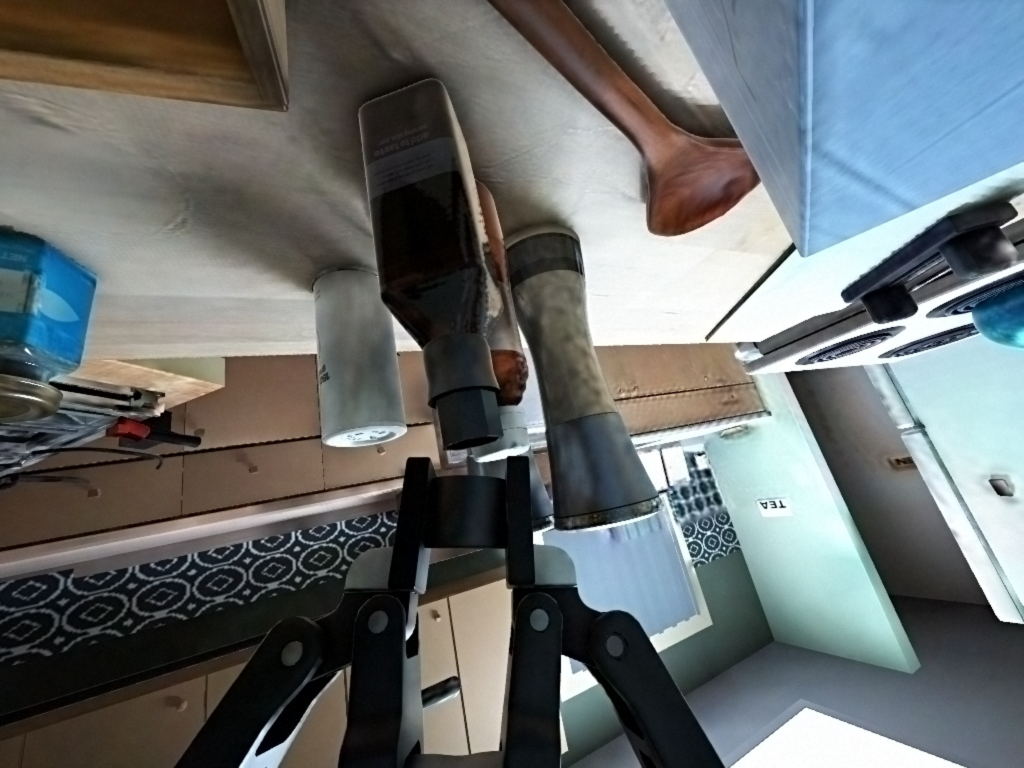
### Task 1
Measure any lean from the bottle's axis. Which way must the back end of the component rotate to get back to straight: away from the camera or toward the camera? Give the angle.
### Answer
Away from the camera, 5°
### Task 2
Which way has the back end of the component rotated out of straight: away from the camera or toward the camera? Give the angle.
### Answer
Toward the camera, 5°
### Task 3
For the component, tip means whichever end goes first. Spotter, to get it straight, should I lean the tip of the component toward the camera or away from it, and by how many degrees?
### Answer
Toward the camera, 5°
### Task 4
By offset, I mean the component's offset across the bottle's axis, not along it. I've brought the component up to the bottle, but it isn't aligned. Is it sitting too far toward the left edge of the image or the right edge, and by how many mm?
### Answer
The left edge, 3.1 mm
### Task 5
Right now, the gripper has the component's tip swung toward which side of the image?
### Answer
Right
